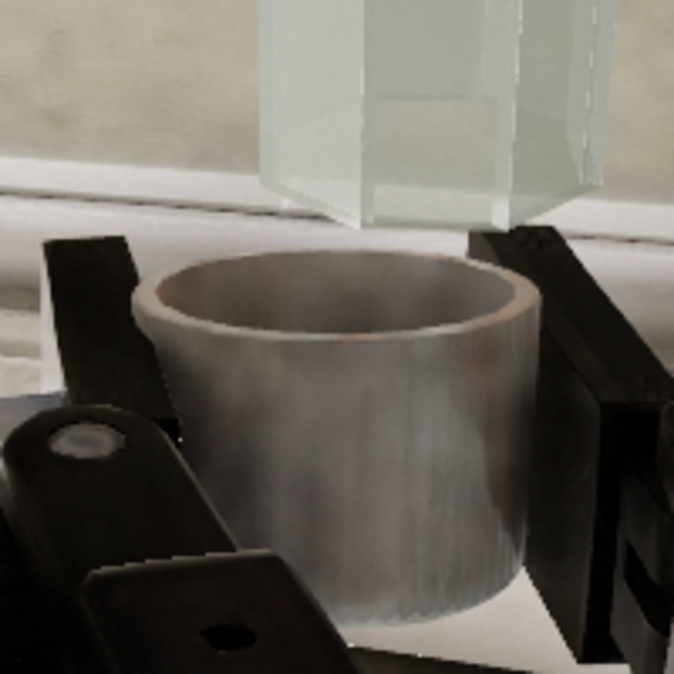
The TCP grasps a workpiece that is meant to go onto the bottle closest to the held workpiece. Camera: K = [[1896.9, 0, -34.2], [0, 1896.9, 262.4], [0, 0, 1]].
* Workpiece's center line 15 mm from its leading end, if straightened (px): (330, 443)
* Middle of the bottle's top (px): (423, 156)
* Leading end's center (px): (332, 286)
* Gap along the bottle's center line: 1.06 cm
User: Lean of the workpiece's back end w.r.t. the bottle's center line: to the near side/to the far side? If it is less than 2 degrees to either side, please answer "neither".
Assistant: Near side
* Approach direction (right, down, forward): [-0.08, -0.88, -0.46]
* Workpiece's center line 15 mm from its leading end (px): (330, 464)
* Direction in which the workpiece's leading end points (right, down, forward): [-0.03, -0.97, -0.23]
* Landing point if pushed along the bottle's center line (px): (334, 165)
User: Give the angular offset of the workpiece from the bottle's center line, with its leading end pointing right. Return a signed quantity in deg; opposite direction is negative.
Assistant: 0
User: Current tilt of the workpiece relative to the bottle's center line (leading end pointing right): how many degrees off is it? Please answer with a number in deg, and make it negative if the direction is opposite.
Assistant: 0
